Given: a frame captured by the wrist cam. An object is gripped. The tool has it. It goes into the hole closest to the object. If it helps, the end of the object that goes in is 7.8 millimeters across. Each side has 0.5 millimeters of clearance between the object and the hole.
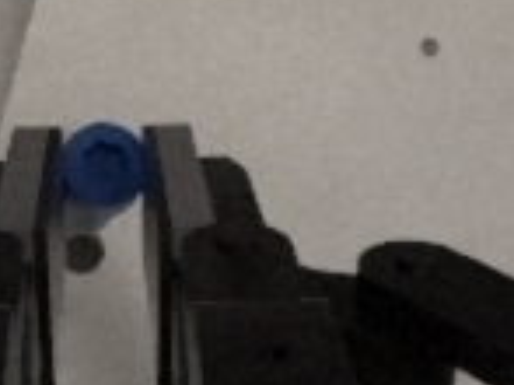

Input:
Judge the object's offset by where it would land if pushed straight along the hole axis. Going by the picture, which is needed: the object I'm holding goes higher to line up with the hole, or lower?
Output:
lower
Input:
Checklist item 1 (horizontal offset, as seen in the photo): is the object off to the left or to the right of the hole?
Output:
Right
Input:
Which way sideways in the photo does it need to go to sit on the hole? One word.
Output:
left
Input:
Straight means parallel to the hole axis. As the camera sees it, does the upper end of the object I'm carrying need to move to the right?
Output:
No
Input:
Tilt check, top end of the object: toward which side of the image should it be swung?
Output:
Left
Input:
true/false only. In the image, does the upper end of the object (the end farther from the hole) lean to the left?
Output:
false
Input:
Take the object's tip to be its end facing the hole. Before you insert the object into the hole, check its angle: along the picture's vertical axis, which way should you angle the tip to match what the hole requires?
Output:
Up
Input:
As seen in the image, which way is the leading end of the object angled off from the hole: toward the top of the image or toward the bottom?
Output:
bottom
